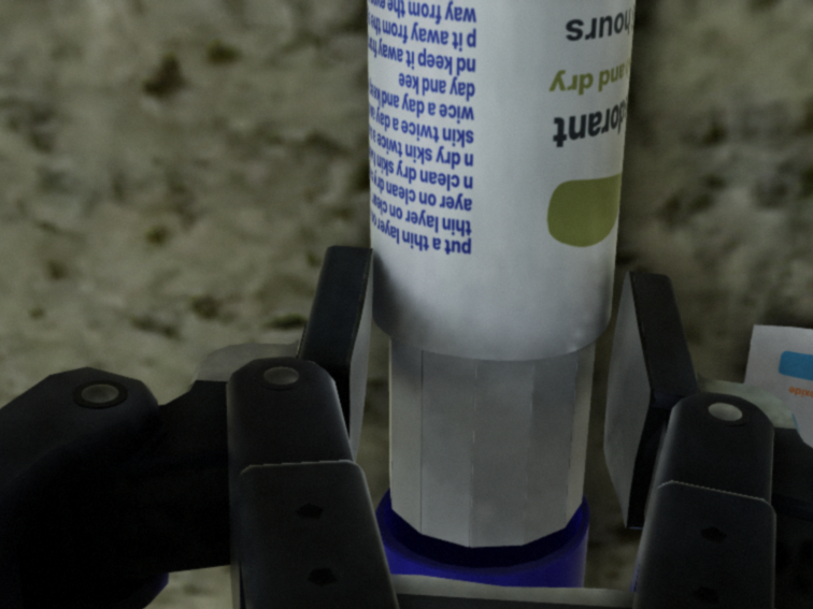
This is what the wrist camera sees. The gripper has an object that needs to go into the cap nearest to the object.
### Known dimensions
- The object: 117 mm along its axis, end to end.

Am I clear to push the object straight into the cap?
Not yet. Move the object 2 mm away from the viewer. Then guide it straight in.
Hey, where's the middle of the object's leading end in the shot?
x=485, y=492
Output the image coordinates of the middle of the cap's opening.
x=483, y=511
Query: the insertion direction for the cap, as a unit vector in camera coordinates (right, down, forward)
[-0.03, 0.88, 0.47]
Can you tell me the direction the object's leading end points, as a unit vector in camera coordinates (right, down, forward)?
[-0.04, 0.88, 0.48]
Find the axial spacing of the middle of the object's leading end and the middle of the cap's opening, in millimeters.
5
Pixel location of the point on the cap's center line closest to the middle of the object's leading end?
x=483, y=485
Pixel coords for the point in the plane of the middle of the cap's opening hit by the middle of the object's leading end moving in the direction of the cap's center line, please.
x=484, y=517
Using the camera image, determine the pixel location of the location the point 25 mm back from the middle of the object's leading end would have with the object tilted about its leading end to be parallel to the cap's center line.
x=488, y=358
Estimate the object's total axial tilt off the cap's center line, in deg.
1
